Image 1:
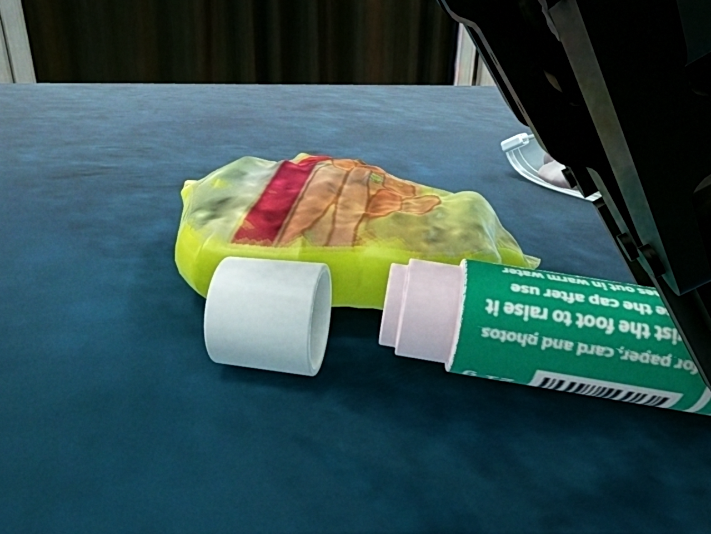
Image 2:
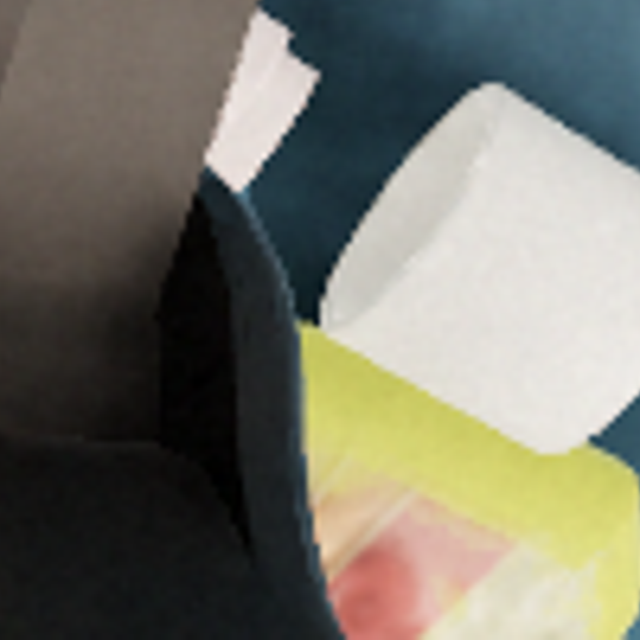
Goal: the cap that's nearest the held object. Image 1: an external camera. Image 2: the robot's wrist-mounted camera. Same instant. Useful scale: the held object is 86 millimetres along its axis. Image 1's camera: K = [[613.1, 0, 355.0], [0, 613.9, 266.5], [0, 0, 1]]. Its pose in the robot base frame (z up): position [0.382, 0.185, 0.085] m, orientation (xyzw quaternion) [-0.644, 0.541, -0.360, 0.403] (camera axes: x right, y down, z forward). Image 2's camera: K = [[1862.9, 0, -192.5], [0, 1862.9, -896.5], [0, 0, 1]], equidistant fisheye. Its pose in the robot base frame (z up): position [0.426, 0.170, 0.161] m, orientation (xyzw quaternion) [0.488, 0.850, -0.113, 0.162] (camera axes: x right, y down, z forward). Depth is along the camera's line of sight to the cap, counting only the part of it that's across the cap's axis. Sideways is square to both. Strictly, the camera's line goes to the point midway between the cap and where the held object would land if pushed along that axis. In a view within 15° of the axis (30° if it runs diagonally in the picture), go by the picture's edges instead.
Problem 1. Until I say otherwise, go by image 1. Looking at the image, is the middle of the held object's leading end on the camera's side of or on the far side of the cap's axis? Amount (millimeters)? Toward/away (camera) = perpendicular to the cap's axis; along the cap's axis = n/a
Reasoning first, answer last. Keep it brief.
Image 1: leading end at [385, 303], cap at [321, 319]
Image 2: leading end at [251, 163], cap at [409, 207]
Let g be the gap along the axis, d the offset away from image 1's camera, and s the offset downward in image 1
s ≈ -5.2 mm
In image 1 it looks 14.3 mm out along the axis: 0.98 g + 0.17 d = 14.3
In image 2 it looks 4.0 mm across the axis (down is positive): 0.54 d - 0.84 s = 4.0
Solving: g = 14.7 mm, d = -0.7 mm
Answer: Camera's side, 0.7 mm
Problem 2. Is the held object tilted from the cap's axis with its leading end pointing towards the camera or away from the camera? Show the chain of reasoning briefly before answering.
If it were straight, the held object would be seen about 86° from end-on
It's seen about 89° from end-on
Its rear end leans 89 - 86 = 3° away from the camera, so its leading end points towards the camera
Answer: Towards
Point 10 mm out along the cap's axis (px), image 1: [363, 324]
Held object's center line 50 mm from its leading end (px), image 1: [604, 338]
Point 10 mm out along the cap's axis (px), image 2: [317, 150]
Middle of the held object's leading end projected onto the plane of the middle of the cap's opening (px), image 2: [390, 250]
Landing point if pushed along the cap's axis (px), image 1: [322, 297]
